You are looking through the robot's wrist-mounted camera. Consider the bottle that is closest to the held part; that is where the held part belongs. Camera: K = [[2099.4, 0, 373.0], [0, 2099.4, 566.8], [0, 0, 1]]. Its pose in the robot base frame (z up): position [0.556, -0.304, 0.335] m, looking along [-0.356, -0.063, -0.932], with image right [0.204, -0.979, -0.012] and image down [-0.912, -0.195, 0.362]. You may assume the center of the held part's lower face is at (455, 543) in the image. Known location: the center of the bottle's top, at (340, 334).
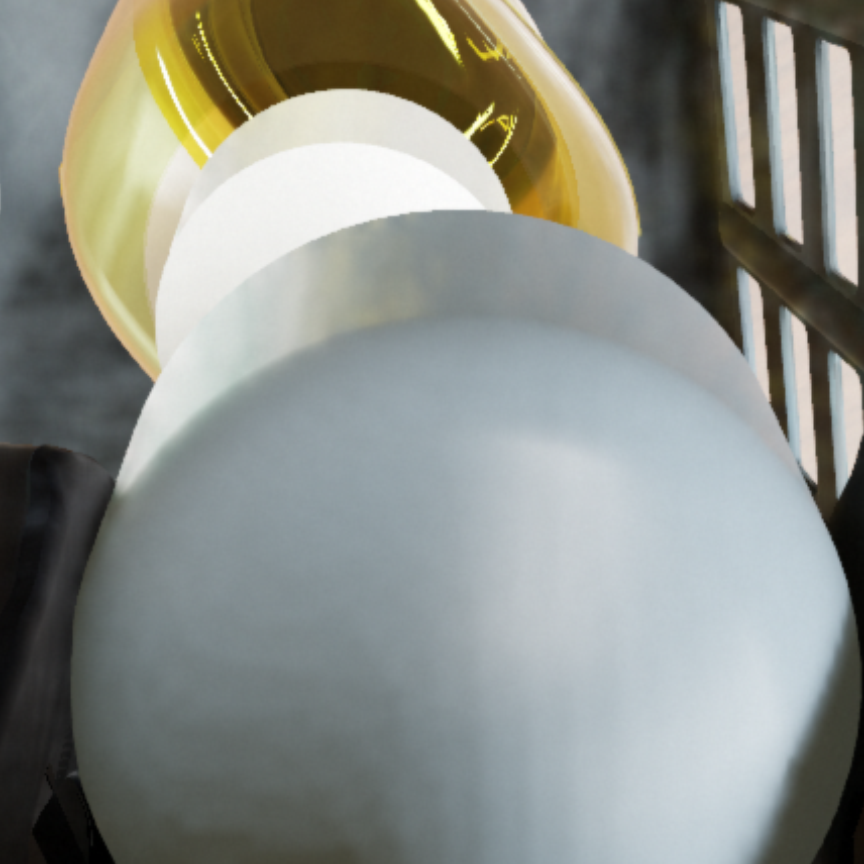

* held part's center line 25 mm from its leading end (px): (464, 763)
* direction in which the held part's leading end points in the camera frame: [0.02, -0.36, 0.93]
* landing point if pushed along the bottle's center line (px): (438, 298)
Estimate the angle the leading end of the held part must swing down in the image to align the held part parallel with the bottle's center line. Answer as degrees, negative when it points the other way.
0
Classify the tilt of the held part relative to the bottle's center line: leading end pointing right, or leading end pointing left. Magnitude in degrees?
right, 1 degree
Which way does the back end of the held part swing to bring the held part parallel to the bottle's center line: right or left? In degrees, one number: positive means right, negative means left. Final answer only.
+1
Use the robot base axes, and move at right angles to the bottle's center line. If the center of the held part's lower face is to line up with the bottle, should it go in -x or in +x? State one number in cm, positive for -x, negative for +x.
+0.41
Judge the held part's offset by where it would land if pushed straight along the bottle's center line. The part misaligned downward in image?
No
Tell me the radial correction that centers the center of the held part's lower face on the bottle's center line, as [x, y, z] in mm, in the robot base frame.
[-4.1, 6.5, 0.0]
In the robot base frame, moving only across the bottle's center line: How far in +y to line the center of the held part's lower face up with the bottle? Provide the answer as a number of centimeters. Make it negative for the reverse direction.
+0.65
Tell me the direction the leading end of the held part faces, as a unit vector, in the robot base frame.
[0.00, -0.01, -1.00]
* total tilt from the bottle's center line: 1 degree
